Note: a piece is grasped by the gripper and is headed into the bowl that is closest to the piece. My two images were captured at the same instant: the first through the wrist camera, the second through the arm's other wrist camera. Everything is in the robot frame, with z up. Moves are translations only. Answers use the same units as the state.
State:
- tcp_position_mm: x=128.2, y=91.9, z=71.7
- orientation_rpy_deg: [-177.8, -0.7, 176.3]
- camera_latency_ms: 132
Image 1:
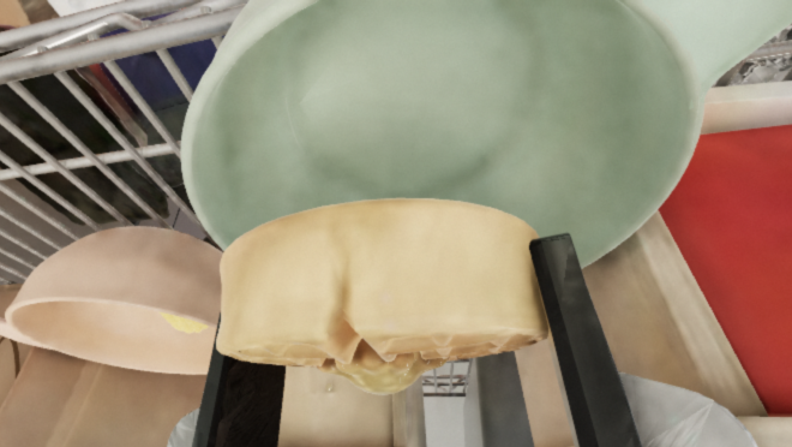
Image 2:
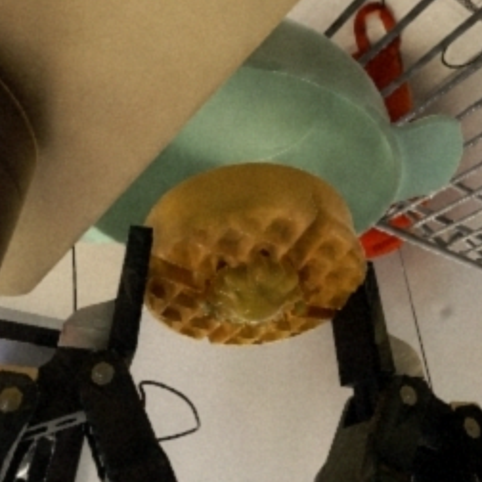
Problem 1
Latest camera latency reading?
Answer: 132 ms

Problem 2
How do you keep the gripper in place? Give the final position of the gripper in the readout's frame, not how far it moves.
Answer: x=128.2, y=91.9, z=71.7

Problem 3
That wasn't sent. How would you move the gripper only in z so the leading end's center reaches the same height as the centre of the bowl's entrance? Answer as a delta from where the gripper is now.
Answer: x=0.0, y=0.0, z=-12.5
